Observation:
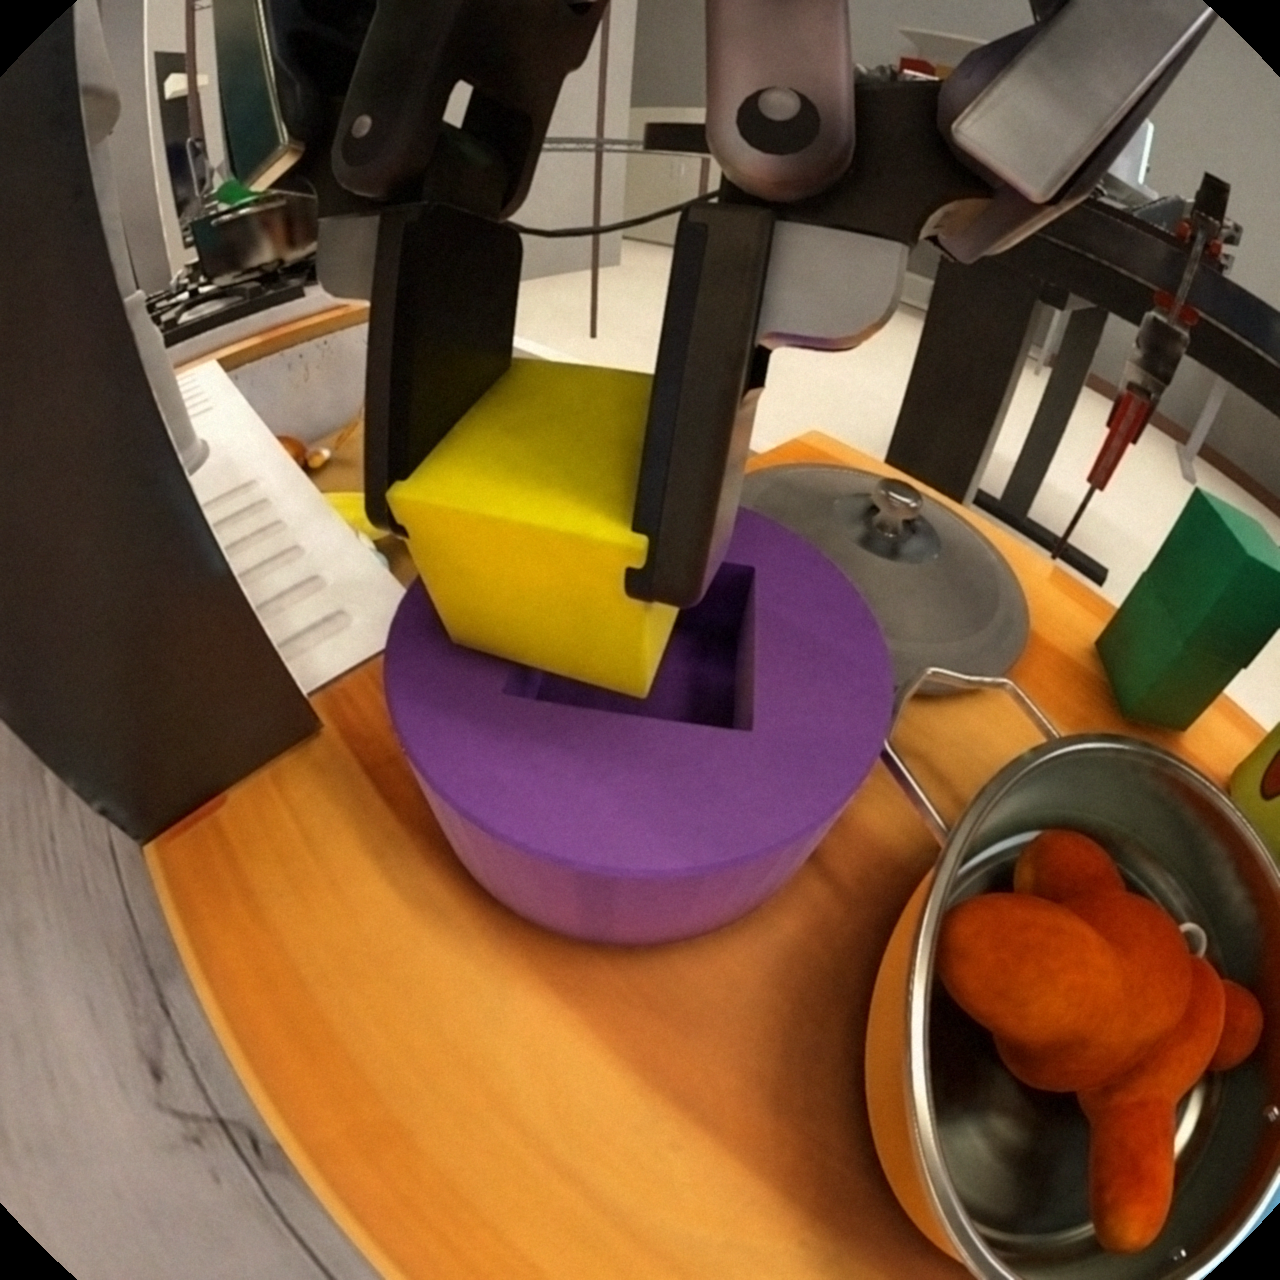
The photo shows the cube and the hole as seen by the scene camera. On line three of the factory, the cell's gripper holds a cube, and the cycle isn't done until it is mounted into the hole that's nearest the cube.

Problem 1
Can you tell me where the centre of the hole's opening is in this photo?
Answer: [643, 622]
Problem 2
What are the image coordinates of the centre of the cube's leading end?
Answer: [583, 587]
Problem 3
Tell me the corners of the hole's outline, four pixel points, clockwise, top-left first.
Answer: [561, 539], [755, 566], [753, 732], [501, 693]
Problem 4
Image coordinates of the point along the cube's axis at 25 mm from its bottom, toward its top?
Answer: [564, 452]
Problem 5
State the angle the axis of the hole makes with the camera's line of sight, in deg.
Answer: 45 degrees
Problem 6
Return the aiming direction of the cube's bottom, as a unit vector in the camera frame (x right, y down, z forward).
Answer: [0.01, 0.55, 0.84]
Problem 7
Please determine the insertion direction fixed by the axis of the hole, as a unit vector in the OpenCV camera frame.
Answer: [-0.06, 0.68, 0.73]
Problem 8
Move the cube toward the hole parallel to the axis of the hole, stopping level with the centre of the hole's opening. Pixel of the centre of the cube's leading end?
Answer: [583, 604]
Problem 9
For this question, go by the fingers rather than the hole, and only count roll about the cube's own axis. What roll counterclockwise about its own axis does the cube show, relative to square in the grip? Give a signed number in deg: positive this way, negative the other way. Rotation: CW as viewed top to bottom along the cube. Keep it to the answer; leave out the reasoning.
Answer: 0
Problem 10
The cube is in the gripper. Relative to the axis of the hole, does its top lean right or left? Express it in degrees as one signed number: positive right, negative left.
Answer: -4
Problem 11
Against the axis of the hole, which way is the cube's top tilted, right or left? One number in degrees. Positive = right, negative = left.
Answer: -4
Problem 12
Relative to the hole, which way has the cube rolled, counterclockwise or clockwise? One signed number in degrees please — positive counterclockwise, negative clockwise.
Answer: -10
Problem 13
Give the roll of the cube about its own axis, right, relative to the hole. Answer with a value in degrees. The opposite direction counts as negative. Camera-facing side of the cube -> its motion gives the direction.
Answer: -10
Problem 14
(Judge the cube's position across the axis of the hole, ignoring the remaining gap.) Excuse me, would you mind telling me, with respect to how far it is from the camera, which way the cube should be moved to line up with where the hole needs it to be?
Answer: Nearer the camera
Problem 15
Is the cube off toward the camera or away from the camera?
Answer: away from the camera
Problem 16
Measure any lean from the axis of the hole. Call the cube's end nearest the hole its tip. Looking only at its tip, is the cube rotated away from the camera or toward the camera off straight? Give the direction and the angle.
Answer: Away from the camera, 10°
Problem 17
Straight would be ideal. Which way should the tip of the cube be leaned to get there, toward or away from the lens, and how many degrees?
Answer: Toward the lens, 10°
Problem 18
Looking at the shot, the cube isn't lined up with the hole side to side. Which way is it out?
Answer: Left
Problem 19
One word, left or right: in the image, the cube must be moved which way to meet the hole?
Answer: right
